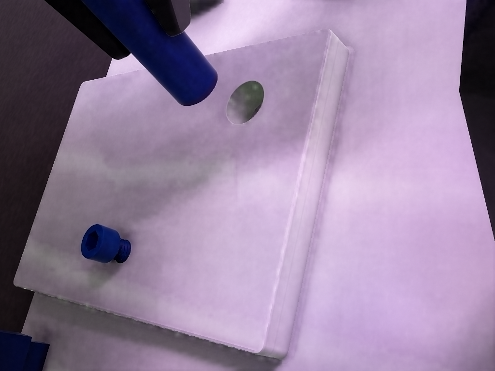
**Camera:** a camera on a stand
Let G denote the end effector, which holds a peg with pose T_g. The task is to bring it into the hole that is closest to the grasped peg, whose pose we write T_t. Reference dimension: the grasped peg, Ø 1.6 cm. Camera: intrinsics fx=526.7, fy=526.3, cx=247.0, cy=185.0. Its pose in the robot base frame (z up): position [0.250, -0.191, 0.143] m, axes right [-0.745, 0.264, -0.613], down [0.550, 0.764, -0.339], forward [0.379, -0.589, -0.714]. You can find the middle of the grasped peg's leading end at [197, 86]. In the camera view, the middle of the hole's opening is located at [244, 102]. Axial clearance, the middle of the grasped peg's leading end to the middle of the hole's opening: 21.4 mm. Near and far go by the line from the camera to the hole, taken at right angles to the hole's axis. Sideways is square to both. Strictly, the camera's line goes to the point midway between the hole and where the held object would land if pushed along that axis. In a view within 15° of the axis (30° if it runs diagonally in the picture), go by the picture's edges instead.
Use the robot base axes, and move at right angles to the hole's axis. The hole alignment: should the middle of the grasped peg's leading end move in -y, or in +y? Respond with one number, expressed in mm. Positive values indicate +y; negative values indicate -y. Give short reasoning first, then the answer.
Move down in the image ≈ -5.0 mm, along [0.92, 0.40, 0.00]
Move away from the camera ≈ 1.4 mm, along [0.40, -0.92, 0.00]
y: -5.0 × 0.4 + 1.4 × -0.92 = -3.3 mm
Answer: -3.3

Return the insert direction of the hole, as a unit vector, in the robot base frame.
[0.00, 0.00, -1.00]

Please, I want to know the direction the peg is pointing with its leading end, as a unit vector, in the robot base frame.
[0.19, 0.06, -0.98]

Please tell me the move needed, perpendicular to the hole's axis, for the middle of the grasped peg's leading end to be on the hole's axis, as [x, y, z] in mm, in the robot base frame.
[-4.0, -3.3, 0.0]

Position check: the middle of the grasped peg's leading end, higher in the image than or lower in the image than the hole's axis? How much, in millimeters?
Lower, 5.0 mm

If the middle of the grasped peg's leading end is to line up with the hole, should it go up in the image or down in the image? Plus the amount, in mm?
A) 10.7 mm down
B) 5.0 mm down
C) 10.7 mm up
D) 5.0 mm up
D

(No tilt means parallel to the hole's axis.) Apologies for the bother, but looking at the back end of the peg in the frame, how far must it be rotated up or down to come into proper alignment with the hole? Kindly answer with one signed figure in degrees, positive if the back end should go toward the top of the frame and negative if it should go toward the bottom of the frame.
-12°

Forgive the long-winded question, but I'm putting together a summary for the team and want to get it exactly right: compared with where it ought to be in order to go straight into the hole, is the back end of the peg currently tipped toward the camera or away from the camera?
Toward

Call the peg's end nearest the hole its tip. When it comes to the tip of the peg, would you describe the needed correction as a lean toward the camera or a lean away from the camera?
Toward
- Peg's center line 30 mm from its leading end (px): [139, 21]
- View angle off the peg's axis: 54°
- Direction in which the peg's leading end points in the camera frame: [0.47, 0.48, 0.74]
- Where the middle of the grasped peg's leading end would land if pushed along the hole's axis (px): [238, 115]
